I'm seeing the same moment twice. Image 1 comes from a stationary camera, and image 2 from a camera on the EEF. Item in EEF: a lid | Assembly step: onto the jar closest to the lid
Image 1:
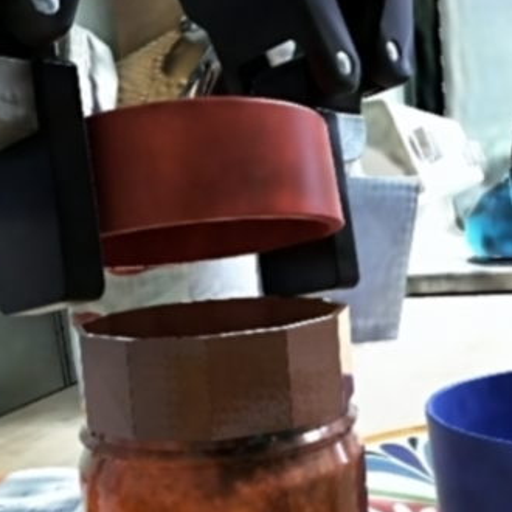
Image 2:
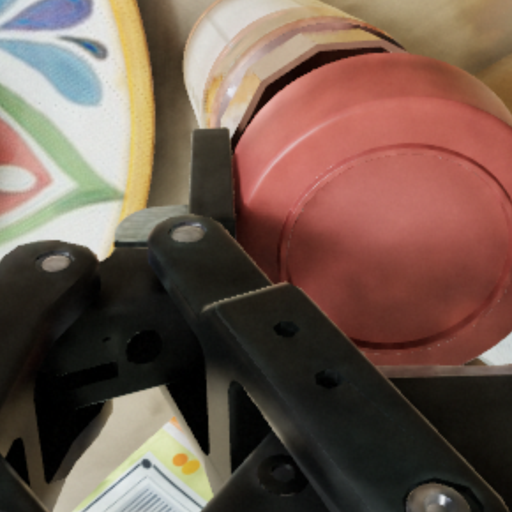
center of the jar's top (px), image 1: (211, 314)
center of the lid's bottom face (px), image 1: (190, 246)
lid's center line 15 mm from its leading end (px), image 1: (180, 165)
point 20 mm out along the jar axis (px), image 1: (201, 203)
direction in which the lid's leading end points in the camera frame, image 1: [0.12, 0.99, -0.09]
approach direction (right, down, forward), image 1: [0.08, 0.99, 0.10]
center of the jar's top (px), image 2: (352, 161)
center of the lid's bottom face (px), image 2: (375, 195)
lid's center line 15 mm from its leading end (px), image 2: (393, 237)
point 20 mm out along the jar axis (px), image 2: (383, 192)
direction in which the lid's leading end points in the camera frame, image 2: [0.00, -0.39, 0.92]
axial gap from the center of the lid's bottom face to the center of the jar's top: 12.5 mm
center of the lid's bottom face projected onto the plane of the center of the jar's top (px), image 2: (356, 176)
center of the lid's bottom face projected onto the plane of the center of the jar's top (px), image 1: (195, 314)
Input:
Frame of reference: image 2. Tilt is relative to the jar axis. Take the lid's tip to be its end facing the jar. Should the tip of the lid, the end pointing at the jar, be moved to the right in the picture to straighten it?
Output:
No
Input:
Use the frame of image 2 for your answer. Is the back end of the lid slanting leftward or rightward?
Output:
It slants leftward.
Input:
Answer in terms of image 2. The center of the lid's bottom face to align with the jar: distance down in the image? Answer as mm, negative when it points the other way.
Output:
-3.1
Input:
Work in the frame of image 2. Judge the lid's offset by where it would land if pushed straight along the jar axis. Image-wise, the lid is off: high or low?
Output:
Low
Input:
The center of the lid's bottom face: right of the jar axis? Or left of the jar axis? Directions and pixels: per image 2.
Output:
right
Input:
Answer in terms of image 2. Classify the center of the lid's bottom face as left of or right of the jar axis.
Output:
right
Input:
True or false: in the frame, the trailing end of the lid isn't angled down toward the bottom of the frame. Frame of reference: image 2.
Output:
False
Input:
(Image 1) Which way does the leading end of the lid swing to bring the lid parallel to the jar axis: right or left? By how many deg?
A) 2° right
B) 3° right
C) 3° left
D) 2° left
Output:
D
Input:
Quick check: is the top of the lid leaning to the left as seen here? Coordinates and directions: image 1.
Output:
Yes.
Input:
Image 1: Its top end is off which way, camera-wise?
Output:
Away from the camera.
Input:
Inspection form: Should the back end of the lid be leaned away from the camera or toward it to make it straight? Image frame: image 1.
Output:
The back end should be leaned 11° toward the camera.
